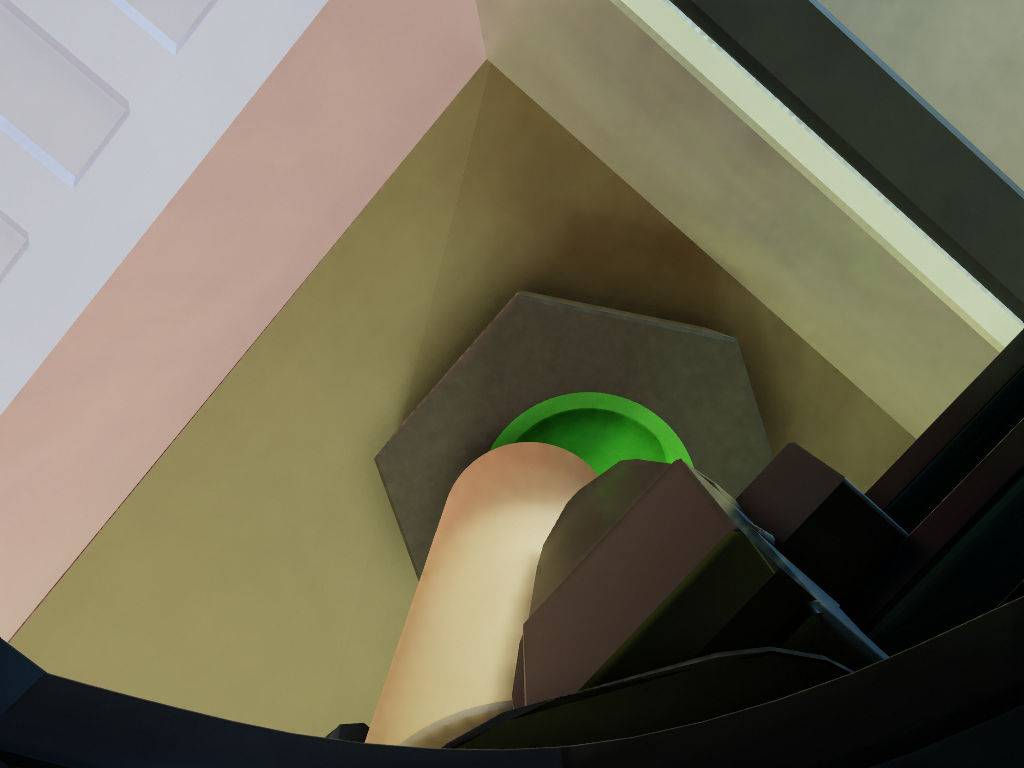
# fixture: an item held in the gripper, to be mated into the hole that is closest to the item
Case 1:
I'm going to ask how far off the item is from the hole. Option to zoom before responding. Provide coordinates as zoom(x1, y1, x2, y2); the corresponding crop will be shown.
zoom(210, 168, 810, 768)
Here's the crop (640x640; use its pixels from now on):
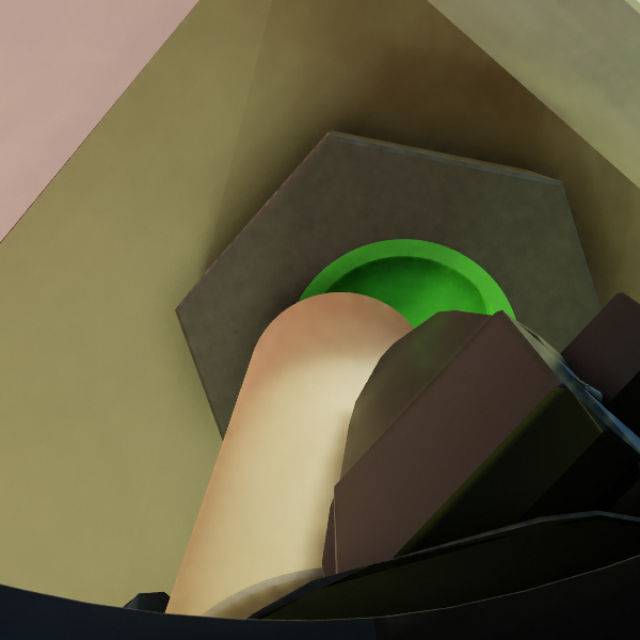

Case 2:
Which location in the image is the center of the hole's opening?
[402, 356]

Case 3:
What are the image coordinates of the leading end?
[340, 382]

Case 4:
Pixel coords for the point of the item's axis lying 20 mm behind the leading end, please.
[341, 425]

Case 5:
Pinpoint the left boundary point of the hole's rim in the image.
[302, 369]

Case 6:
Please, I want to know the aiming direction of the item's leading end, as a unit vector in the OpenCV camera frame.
[0.01, -0.13, 0.99]

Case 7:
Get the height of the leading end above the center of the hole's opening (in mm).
13

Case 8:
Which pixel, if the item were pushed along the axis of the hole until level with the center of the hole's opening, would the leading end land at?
[340, 360]

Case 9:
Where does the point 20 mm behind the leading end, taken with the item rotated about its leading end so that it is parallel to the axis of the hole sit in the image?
[340, 425]

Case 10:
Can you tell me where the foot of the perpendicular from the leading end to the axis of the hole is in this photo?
[408, 378]

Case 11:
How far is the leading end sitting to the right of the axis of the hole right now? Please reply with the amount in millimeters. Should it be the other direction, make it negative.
-11

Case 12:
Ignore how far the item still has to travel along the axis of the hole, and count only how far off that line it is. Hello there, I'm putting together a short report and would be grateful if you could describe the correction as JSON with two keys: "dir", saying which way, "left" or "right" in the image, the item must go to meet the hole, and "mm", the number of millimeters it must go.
{"dir": "right", "mm": 11}

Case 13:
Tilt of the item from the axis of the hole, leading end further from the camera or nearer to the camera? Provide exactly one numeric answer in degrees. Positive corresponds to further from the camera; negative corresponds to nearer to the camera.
0
